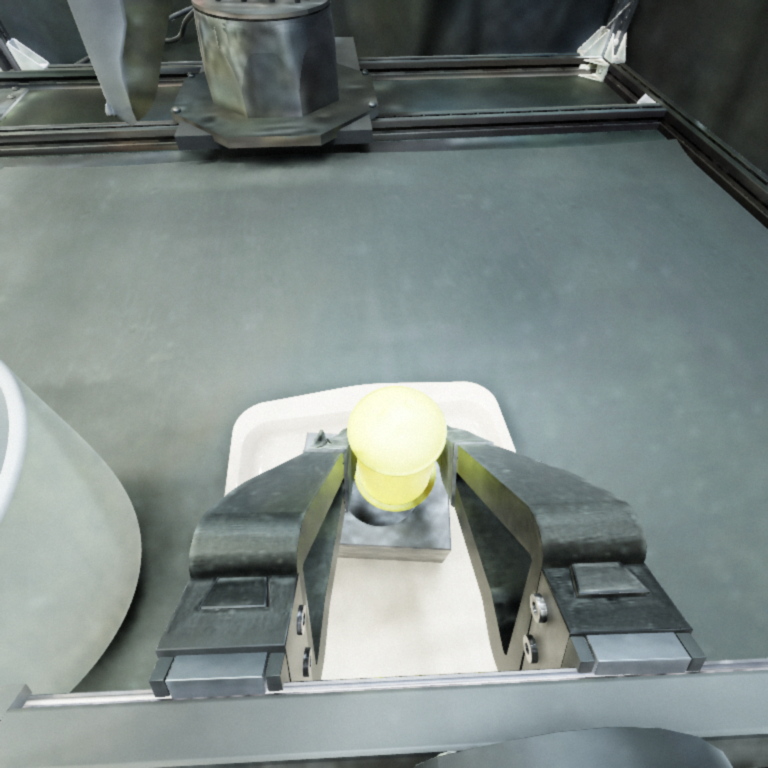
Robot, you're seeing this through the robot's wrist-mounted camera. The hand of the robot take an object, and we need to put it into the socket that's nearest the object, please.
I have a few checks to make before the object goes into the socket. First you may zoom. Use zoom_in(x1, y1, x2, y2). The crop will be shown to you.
zoom_in(290, 390, 470, 570)
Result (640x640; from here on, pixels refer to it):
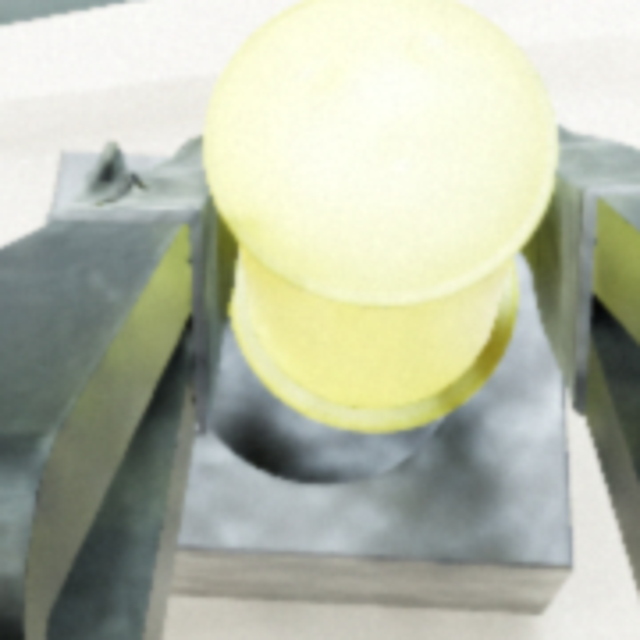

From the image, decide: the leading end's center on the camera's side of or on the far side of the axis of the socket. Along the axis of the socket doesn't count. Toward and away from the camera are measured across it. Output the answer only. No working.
Far side

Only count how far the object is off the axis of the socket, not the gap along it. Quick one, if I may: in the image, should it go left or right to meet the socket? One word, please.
left

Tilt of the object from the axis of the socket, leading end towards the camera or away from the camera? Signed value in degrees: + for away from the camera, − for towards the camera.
2

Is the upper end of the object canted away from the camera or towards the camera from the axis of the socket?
Towards
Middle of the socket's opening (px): (323, 341)
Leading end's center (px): (372, 287)
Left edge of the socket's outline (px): (184, 332)
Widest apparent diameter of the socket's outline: 279 px
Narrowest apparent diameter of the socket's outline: 269 px
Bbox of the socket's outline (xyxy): [184, 214, 462, 484]
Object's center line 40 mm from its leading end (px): (380, 139)
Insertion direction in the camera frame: [-0.02, 0.57, 0.82]
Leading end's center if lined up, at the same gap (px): (324, 299)
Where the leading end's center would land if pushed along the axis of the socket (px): (368, 330)
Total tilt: 3°
